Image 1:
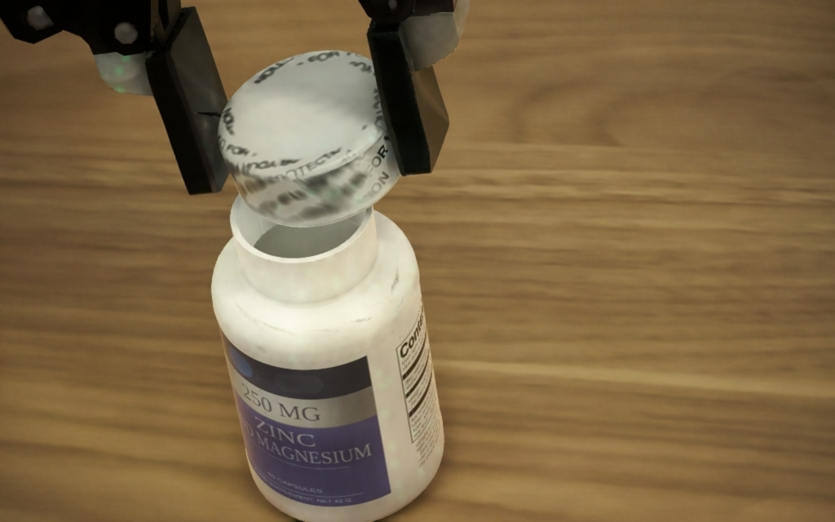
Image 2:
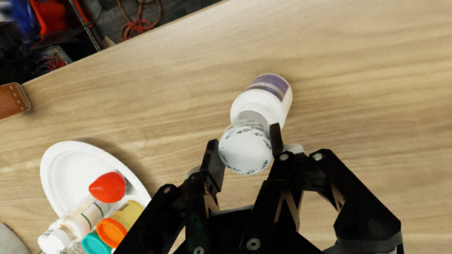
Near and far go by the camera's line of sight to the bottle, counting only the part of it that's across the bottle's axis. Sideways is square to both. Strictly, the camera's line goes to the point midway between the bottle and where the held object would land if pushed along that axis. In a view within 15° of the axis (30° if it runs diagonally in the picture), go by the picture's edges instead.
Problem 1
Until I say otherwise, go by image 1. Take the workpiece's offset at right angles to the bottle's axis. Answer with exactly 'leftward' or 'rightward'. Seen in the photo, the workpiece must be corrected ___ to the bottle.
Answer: leftward
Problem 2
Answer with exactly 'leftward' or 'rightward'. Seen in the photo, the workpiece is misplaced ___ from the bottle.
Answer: rightward
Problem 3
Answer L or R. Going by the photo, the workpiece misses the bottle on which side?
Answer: R
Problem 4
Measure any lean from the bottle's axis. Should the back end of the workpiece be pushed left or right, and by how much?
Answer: Right, 9°
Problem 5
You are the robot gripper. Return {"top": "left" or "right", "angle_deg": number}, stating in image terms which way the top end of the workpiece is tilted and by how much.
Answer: {"top": "left", "angle_deg": 9}
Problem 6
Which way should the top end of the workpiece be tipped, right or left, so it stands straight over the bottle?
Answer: It should be tipped right.
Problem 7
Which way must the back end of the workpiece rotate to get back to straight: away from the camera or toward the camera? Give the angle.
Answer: Toward the camera, 3°
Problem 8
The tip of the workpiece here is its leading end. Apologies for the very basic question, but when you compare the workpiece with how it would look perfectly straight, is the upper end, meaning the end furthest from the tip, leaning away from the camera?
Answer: Yes
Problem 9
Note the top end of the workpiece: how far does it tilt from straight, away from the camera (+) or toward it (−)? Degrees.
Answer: 3°
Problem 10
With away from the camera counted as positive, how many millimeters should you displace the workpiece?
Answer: -8.1 mm
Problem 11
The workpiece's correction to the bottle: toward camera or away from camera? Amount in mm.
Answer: Toward camera, 8.1 mm.
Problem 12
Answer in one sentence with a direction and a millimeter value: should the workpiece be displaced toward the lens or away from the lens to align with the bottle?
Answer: It should be displaced 8.1 mm toward the lens.
